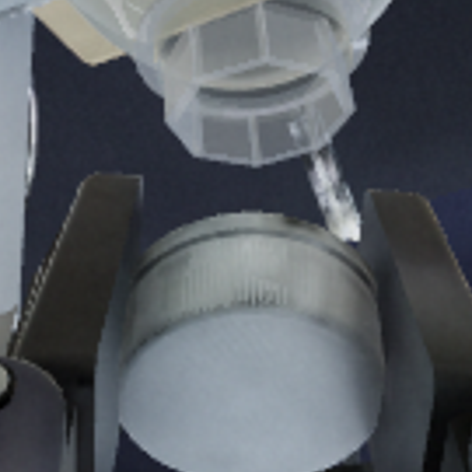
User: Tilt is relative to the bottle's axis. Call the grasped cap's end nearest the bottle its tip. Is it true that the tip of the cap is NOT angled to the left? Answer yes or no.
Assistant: yes

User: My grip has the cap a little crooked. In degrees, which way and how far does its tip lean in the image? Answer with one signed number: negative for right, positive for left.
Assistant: -4°

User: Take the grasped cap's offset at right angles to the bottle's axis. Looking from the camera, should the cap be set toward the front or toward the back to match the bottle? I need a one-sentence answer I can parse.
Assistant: It should be set toward the front.

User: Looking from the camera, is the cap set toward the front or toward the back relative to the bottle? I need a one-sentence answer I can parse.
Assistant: It is set toward the back.

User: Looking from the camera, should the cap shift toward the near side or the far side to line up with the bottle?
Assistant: Near side

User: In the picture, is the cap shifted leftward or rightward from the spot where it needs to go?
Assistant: It's shifted leftward.

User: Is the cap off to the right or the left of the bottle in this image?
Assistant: The left

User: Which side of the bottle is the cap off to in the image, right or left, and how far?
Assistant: Left, 3.9 mm

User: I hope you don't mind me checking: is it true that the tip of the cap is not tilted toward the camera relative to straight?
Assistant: Yes

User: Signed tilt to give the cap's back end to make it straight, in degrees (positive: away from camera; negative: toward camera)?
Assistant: +22°
